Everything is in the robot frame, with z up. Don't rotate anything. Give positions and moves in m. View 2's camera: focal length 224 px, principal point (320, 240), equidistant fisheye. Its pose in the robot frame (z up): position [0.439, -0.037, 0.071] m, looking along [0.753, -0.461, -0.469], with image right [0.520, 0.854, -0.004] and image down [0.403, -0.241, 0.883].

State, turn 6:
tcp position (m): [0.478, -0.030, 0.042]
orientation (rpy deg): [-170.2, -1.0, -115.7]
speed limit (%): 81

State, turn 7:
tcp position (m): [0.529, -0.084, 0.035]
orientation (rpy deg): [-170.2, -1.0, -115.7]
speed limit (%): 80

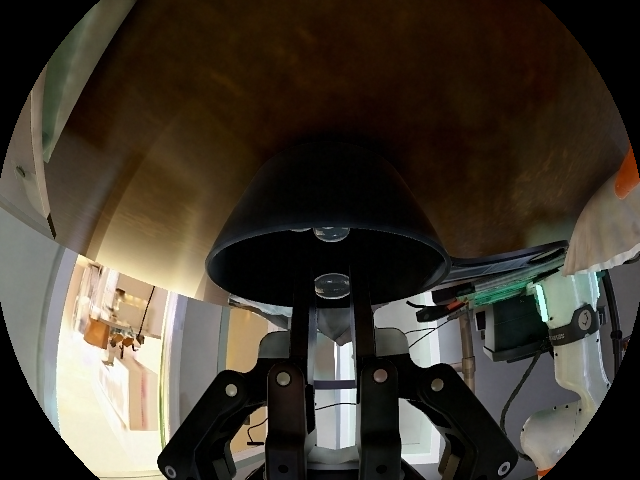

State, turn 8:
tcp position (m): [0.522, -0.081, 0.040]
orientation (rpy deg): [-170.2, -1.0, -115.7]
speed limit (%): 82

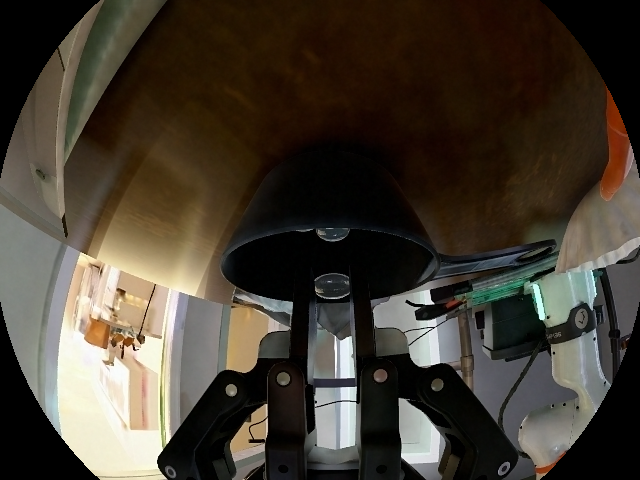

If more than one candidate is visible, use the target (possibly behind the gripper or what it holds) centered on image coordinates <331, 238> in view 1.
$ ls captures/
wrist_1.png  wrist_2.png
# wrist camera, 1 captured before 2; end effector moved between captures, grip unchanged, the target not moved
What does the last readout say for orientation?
[-170.2, -1.0, -115.7]

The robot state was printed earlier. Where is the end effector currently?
[0.522, -0.081, 0.040]

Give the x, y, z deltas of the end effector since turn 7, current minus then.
[-0.007, 0.003, 0.005]
